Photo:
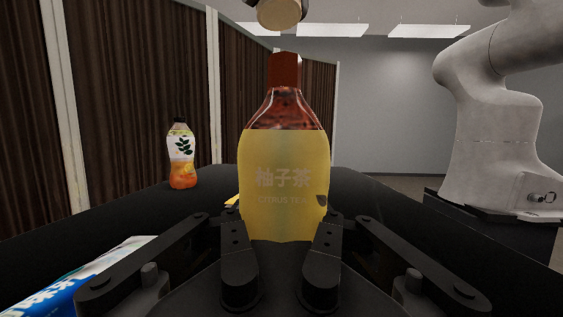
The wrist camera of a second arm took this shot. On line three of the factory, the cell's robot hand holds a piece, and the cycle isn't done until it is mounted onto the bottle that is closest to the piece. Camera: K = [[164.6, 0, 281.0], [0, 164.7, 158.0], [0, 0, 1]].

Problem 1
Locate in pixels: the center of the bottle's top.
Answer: (284,59)

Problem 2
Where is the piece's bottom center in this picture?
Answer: (279,18)

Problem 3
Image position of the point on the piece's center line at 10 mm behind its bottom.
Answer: (278,2)

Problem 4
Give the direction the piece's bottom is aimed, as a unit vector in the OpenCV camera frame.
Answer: [0.10, 0.99, 0.11]

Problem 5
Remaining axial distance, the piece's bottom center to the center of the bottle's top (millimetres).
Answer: 26.7 mm

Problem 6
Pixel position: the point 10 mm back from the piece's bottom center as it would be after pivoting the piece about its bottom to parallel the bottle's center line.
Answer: (280,1)

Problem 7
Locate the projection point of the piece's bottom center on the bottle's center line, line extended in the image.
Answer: (285,17)

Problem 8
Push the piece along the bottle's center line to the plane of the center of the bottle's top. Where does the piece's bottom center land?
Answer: (279,59)

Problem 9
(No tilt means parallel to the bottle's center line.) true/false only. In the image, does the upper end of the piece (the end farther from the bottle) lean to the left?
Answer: true

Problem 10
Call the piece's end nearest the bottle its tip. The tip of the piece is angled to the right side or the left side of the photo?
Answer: It is angled to the right side.

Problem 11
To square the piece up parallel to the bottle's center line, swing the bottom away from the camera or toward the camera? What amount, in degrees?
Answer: Away, 2 degrees
